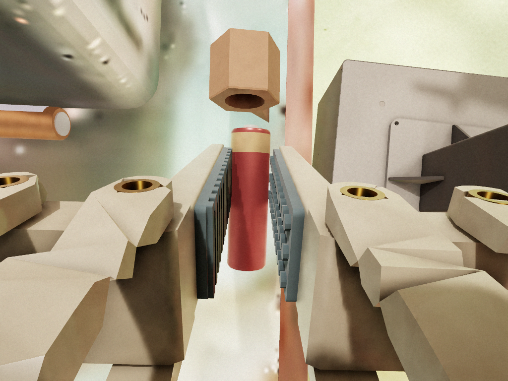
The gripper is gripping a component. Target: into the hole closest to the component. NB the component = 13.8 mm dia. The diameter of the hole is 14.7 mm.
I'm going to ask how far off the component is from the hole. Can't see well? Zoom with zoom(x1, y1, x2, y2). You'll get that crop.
zoom(160, 40, 410, 290)
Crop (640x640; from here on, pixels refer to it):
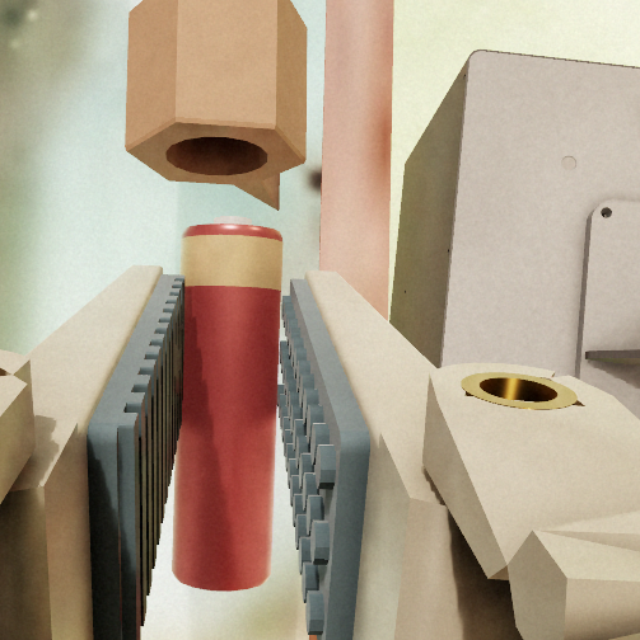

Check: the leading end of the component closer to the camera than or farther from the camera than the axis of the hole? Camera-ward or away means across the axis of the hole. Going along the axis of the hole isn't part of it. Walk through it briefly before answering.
Leading end at [232, 219], hole at [216, 157]
Gap along the axis ≈ 10.7 mm
Pushed straight in, it lands at [234, 143]
Its miss has a component of 14.6 px closer to the camera
Scale that way ≈ 2.72 px/mm
Offset = 14.6 / 2.72 = 5.4 mm
Answer: closer

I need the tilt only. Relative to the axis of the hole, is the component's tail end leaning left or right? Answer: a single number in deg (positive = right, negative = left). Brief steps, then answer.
Leading end at [232, 219]
50 mm back along its center line: [221, 579]
If it were straight, that would be at [226, 591]
The difference has a component of 4.9 px left
At about 7.39 px/mm, that's 4.9 / 7.39 = 0.7 mm
Its tail end leans asin(0.7 / 50) = 1° that way, so its leading end points right
Answer: -1

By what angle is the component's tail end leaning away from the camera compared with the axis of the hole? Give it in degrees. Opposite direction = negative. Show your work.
If it were straight, the component would be seen about 73° from end-on
It's seen about 81° from end-on
Its tail end leans 81 - 73 = 8° farther from the camera, so its leading end points closer to the camera
Answer: 8
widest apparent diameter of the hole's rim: 103 px
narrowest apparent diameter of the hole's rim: 38 px
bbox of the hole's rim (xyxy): [164, 136, 267, 175]
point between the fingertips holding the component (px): [231, 349]
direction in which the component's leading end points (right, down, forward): [0.03, -1.00, -0.05]
